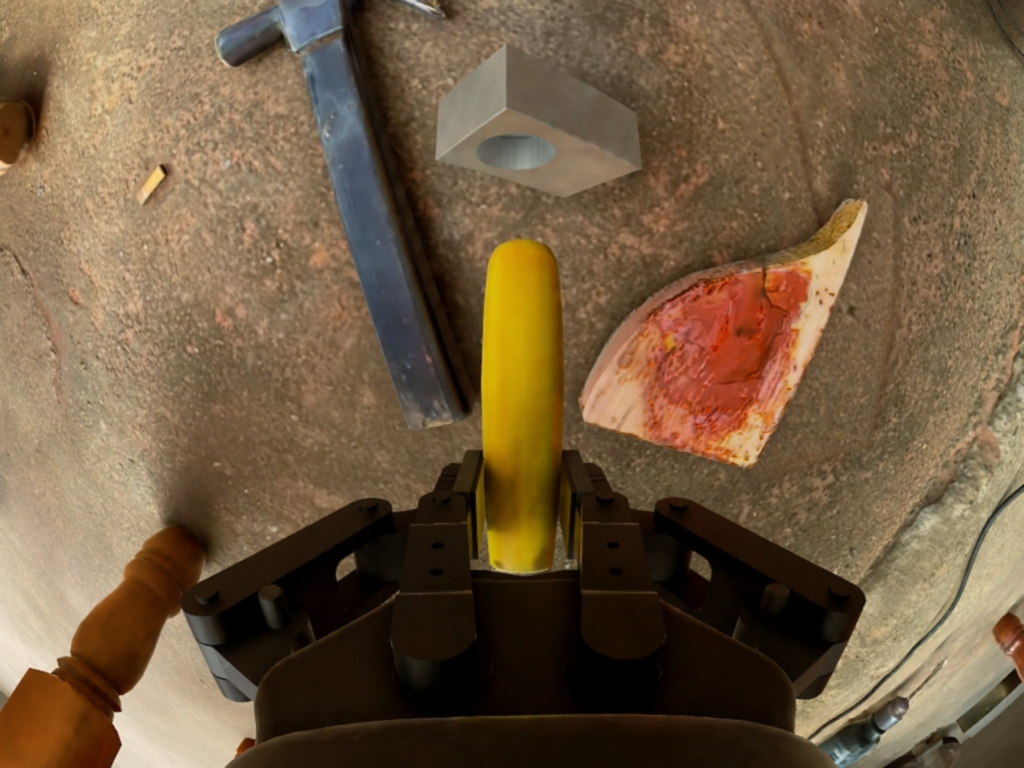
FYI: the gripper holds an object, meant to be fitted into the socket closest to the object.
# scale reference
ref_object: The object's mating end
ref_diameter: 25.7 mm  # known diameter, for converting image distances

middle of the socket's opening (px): x=515, y=152
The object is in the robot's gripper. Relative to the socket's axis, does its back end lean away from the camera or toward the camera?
toward
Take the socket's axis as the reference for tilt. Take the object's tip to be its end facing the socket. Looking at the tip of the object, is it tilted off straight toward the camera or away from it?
Away
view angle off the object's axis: 65°
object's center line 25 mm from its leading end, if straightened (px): x=523, y=313
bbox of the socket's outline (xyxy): [475, 133, 555, 169]
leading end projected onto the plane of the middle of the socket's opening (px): x=522, y=166
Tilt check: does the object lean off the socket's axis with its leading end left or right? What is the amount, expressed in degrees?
0°
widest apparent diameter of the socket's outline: 80 px
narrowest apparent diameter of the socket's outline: 36 px
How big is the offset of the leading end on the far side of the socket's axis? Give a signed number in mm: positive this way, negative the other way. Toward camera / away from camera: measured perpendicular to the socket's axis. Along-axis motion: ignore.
11
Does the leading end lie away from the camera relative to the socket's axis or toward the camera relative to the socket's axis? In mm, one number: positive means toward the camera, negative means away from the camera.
-11
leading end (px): x=523, y=246
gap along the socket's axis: 33 mm
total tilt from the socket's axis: 9°
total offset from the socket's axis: 11 mm
